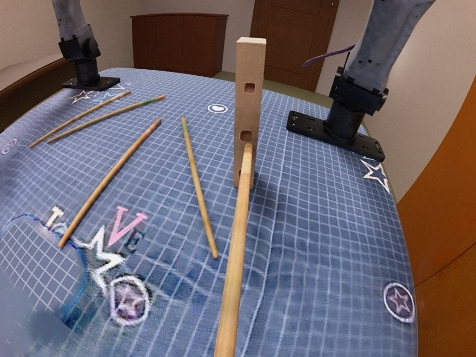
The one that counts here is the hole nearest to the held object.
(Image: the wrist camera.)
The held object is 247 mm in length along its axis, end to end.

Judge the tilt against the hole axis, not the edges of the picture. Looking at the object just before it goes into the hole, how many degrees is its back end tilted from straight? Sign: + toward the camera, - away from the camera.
+12°
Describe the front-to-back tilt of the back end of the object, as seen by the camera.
Leaning toward the camera
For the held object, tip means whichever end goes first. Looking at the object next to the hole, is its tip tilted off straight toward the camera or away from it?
Its tip is tilted off away from the camera.
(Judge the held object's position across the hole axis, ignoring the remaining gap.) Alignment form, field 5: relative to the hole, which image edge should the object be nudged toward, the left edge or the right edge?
Left edge
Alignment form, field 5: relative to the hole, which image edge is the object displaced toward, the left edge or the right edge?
Right edge
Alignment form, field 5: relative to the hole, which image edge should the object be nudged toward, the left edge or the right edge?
Left edge
